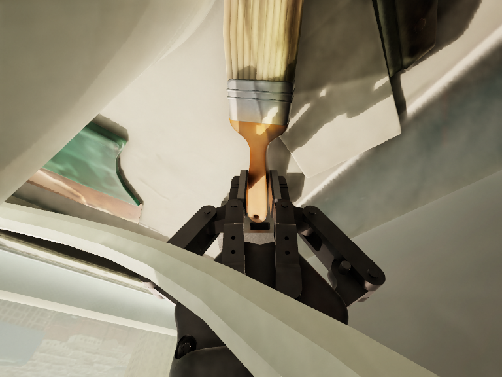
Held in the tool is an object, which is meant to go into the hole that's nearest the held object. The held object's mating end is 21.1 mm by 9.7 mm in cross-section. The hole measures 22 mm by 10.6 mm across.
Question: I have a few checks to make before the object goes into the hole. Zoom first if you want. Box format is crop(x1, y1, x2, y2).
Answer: crop(210, 150, 310, 250)
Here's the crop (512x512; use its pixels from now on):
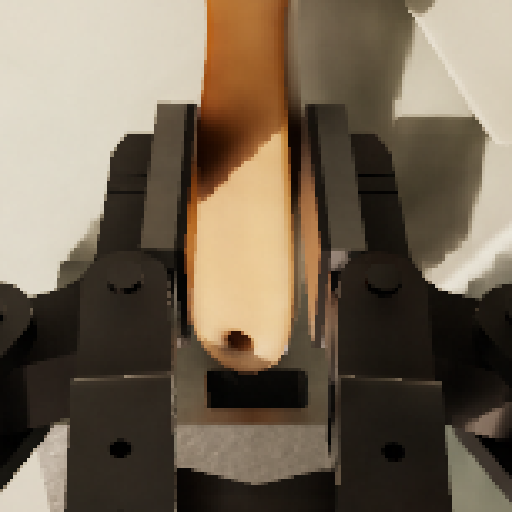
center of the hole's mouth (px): (256, 389)
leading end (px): (245, 358)
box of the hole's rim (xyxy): [203, 369, 309, 409]
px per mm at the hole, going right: 4.7
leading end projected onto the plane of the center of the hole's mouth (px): (245, 361)
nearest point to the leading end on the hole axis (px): (256, 385)

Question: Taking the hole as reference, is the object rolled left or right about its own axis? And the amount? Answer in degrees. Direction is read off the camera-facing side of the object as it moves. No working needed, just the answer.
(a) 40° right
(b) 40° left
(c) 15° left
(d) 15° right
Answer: c

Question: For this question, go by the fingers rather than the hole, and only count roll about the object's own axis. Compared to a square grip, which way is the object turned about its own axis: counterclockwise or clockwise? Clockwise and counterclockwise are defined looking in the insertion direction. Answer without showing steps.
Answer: clockwise

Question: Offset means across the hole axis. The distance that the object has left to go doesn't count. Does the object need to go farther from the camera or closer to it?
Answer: Closer to the camera, by 7.5 mm.

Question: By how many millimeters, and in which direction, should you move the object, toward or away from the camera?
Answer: 7.5 mm toward the camera

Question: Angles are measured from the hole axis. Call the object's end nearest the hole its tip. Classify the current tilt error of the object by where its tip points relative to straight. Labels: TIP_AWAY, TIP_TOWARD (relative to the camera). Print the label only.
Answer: TIP_AWAY

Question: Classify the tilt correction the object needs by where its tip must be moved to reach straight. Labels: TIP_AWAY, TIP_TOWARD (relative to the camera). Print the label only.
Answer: TIP_TOWARD
